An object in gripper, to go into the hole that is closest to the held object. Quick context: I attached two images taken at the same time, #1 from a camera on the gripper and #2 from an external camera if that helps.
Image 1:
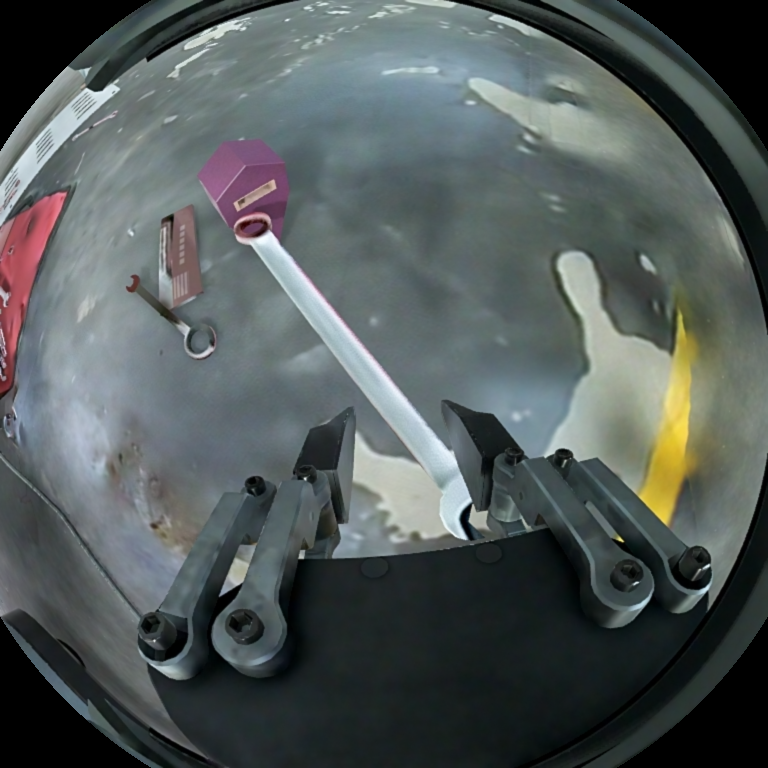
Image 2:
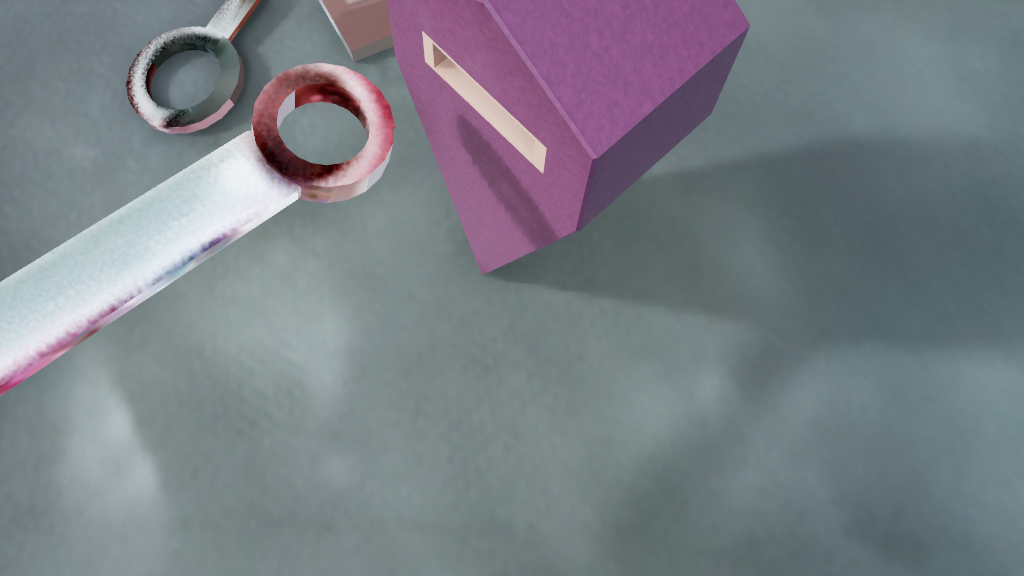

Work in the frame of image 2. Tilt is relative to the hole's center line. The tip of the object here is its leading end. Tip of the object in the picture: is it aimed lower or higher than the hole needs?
lower

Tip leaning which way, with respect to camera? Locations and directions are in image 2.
Away from the camera.

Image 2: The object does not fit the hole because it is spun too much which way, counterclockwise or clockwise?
clockwise

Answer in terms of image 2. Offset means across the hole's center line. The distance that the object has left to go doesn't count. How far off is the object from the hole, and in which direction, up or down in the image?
11.8 mm up

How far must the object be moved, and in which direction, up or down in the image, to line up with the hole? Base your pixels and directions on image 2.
11.8 mm down

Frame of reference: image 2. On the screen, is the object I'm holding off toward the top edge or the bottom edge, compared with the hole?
top

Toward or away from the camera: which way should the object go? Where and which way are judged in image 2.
Toward the camera

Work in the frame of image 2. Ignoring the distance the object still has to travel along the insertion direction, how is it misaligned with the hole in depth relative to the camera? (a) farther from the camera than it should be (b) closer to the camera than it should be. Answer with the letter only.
a

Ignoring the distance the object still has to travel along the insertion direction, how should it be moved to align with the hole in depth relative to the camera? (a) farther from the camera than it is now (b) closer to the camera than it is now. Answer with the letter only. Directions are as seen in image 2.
b
